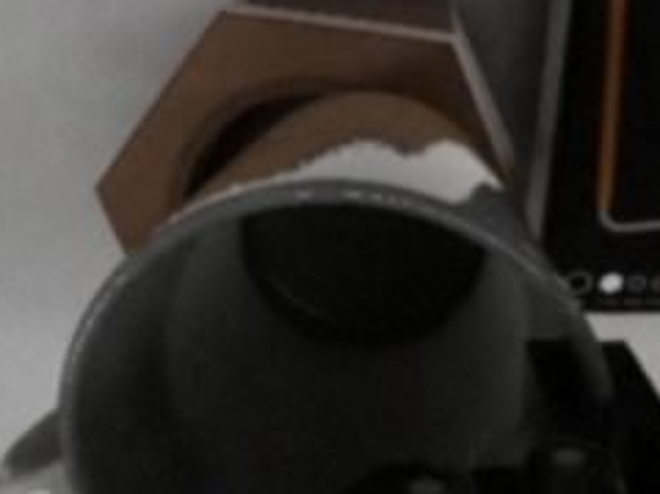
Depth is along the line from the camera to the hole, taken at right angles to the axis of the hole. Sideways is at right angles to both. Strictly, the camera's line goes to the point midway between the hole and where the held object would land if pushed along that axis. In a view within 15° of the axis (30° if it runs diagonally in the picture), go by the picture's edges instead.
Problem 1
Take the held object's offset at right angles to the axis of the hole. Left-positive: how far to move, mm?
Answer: 13.5 mm

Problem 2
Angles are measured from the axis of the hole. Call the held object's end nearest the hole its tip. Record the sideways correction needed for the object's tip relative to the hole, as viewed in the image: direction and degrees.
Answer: Right, 3.7°

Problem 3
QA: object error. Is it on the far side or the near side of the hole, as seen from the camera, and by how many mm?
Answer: Near side, 11.7 mm

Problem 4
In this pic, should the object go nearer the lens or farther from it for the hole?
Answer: Farther
